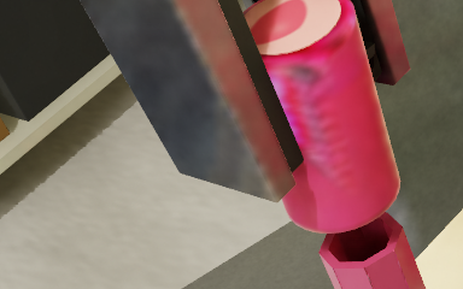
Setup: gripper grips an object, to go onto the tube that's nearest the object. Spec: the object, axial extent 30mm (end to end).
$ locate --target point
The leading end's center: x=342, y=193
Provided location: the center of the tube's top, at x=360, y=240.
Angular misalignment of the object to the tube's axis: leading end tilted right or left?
Left

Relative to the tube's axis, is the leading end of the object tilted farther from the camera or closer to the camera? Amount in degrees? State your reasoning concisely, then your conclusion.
If it were straight, the object would be seen about 54° from end-on
It's seen about 49° from end-on
Its back end leans 54 - 49 = 5° closer to the camera, so its leading end points farther from the camera
=> Farther, 5°

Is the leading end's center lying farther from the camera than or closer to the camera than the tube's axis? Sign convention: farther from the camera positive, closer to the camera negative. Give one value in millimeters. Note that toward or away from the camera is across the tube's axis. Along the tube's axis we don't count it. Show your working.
Leading end at x=342, y=193, tube at x=360, y=240
Gap along the axis ≈ 8.9 mm
Pushed straight on, it lands at x=361, y=238
Its miss has a component of 0.9 px farther from the camera
Scale that way ≈ 4.17 px/mm
Offset = 0.9 / 4.17 = 0.2 mm
=> 0.2

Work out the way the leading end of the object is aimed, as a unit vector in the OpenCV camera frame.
[0.28, 0.70, 0.66]

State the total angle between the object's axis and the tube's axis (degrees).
6°
